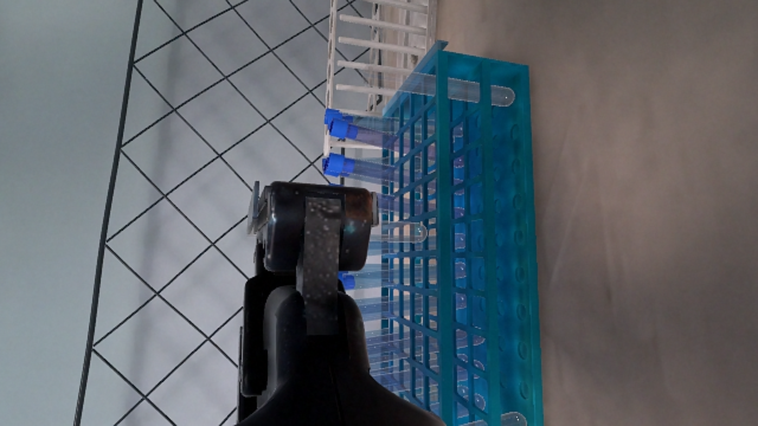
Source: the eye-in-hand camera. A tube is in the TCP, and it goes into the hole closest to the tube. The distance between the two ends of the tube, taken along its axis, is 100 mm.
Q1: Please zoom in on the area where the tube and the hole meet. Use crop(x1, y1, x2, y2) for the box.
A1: crop(360, 200, 480, 320)
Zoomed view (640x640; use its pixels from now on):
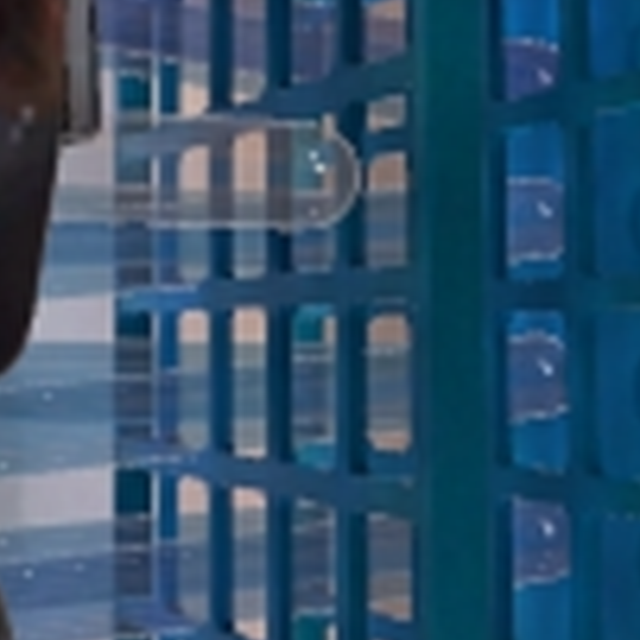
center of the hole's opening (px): (377, 180)
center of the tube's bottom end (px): (353, 177)
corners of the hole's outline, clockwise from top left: (344, 102), (412, 85), (414, 264), (345, 269)
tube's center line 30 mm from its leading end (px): (96, 166)
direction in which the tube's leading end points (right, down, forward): [0.94, 0.06, 0.33]
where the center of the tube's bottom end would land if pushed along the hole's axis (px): (367, 178)
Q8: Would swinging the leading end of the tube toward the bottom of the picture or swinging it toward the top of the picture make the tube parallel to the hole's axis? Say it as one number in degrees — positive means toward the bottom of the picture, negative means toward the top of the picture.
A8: -1
